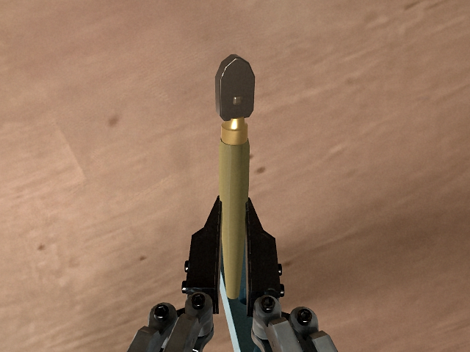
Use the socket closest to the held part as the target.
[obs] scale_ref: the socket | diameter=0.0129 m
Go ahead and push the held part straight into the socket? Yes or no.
No. Tilt the held part's back end 4° towards the camera, pivoting on its leading end. Move the held part 9.7 mm right and 1.9 mm away from the camera. Then push it straight in.
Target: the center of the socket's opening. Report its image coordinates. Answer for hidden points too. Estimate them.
(247,296)
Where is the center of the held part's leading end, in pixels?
(232,293)
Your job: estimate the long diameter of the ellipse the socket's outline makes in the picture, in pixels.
20 px
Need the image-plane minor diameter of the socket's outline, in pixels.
17 px
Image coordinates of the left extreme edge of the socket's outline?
(237,296)
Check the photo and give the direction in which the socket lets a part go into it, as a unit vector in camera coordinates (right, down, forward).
[0.01, 0.78, 0.63]
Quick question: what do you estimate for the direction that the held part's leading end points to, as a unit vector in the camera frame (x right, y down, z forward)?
[-0.01, 0.82, 0.57]
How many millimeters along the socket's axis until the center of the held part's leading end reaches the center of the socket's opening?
6.1 mm
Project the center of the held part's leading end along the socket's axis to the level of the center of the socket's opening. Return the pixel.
(232,298)
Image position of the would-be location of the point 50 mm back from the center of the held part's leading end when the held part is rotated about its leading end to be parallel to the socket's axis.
(231,242)
